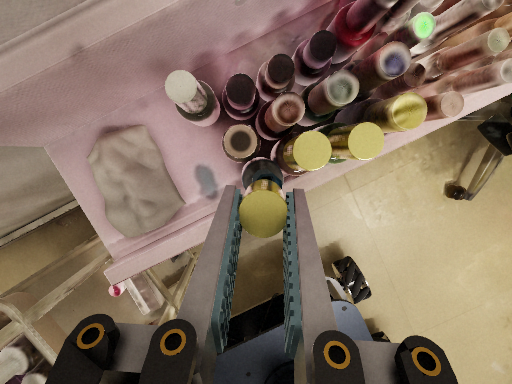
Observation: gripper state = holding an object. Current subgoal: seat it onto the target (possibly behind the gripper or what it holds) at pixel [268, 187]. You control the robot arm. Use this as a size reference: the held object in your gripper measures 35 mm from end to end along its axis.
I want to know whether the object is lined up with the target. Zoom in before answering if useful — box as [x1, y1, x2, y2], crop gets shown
[230, 140, 330, 240]
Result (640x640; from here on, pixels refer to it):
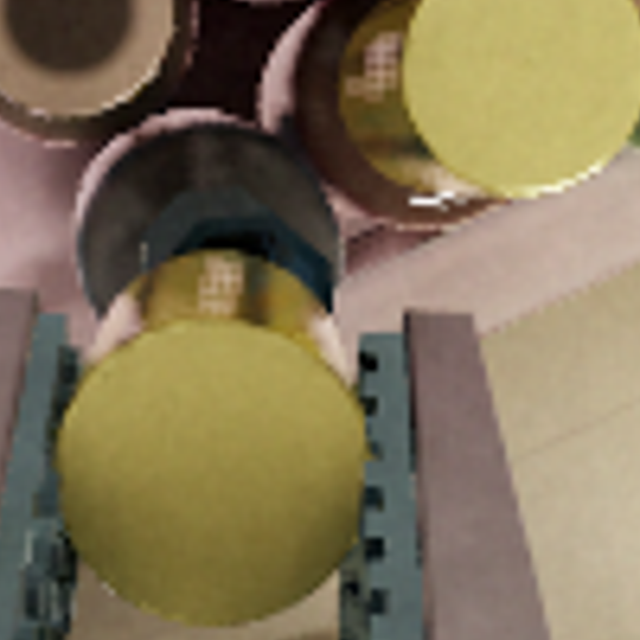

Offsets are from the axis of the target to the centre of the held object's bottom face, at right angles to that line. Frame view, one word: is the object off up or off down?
down

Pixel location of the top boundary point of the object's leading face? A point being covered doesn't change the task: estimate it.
[218, 250]

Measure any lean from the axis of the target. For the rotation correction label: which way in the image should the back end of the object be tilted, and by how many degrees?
Right, 5°

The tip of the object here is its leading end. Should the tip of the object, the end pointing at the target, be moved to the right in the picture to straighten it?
No

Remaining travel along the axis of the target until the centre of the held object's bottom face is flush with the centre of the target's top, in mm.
Can't tell exactly when looking along the axis: about 0 to 9 mm. A look from the side would help.

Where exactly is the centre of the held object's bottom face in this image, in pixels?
[217, 375]

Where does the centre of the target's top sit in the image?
[243, 306]

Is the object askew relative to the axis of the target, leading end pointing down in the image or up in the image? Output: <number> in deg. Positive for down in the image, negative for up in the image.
0

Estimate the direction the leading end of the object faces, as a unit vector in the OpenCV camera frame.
[0.04, -0.16, 0.99]

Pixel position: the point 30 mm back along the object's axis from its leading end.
[212, 457]

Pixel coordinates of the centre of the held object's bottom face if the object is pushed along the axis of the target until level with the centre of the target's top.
[215, 369]

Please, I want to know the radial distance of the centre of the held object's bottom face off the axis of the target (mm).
6 mm
